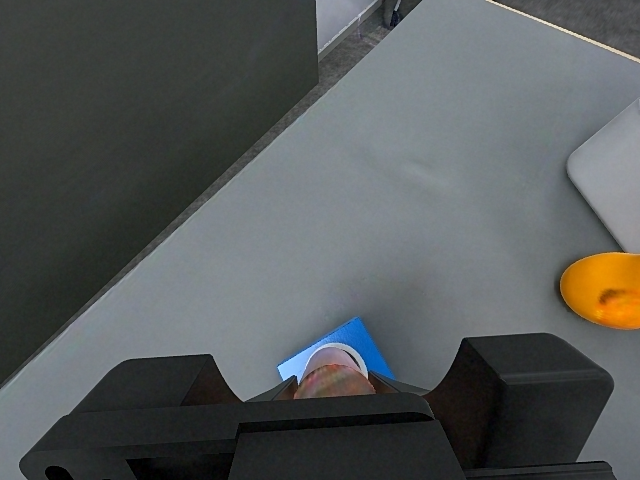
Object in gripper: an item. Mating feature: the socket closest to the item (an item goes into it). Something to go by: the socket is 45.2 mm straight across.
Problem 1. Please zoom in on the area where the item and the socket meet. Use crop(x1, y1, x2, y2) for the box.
crop(290, 310, 410, 430)
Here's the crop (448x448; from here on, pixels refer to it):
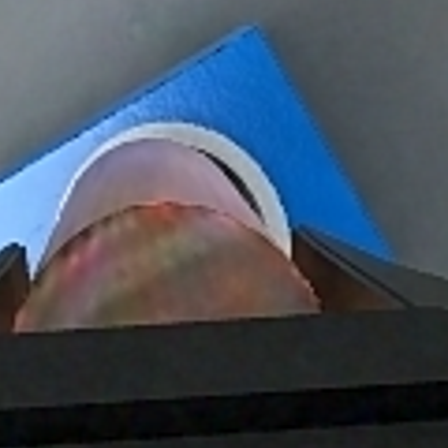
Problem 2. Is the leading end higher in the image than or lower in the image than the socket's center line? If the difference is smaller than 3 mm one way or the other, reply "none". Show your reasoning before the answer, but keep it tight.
Leading end at (153, 242), socket at (171, 251)
Gap along the axis ≈ 2.0 mm
Pushed straight in, it lands at (153, 240)
Its miss has a component of 10.5 px toward the top of the picture
Scale that way ≈ 4.9 px/mm
Offset = 10.5 / 4.9 = 2.1 mm
Final answer: none
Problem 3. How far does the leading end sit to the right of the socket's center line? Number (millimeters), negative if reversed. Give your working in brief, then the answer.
Leading end at (153, 242), socket at (171, 251)
Gap along the axis ≈ 2.0 mm
Pushed straight in, it lands at (153, 240)
Its miss has a component of 18.1 px to the left
Scale that way ≈ 4.33 px/mm
Offset = 18.1 / 4.33 = 4.2 mm
Final answer: -4.2
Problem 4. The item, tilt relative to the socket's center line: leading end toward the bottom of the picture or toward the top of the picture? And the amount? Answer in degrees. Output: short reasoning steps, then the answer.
Leading end at (153, 242)
50 mm back along its center line: (160, 300)
If it were straight, that would be at (158, 305)
The difference has a component of 4.8 px toward the top of the picture
At about 6.56 px/mm, that's 4.8 / 6.56 = 0.7 mm
Its tail end leans asin(0.7 / 50) = 1° that way, so its leading end points toward the bottom of the picture
Final answer: Down, 1°
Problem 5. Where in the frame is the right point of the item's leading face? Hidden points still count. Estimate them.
(250, 242)
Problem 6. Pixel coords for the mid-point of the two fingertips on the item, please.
(152, 257)
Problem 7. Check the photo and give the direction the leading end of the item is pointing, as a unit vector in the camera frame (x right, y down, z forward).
[0.02, 0.33, 0.94]
